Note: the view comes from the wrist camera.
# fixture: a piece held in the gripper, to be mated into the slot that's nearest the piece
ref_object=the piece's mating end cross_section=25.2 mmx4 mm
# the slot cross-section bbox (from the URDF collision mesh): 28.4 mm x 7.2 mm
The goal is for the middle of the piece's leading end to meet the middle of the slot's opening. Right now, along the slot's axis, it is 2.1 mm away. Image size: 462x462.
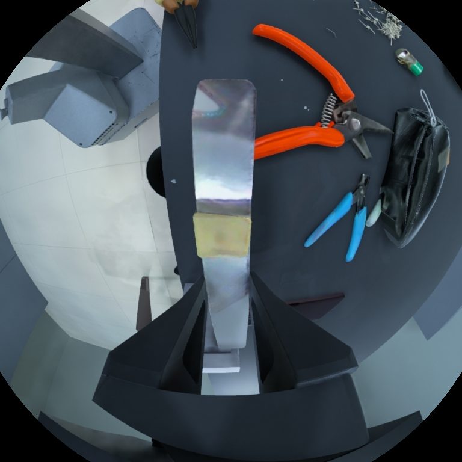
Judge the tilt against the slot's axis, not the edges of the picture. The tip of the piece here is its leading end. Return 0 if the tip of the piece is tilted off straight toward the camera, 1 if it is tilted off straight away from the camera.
0

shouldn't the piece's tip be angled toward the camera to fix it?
no

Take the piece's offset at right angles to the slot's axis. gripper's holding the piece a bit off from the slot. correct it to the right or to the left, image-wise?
to the left

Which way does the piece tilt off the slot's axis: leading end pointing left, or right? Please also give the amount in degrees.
0 deg

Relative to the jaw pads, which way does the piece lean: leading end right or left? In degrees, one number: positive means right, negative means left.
1

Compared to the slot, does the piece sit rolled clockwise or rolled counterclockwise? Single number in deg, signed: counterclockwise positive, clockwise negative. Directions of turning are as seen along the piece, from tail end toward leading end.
-1
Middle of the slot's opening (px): (215, 350)
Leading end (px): (231, 347)
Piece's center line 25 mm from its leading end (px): (230, 334)
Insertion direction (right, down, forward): [0.01, 0.85, 0.52]
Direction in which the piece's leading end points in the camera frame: [0.02, 0.89, 0.46]
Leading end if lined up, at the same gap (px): (215, 349)
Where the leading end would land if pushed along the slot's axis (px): (231, 348)
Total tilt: 4 deg
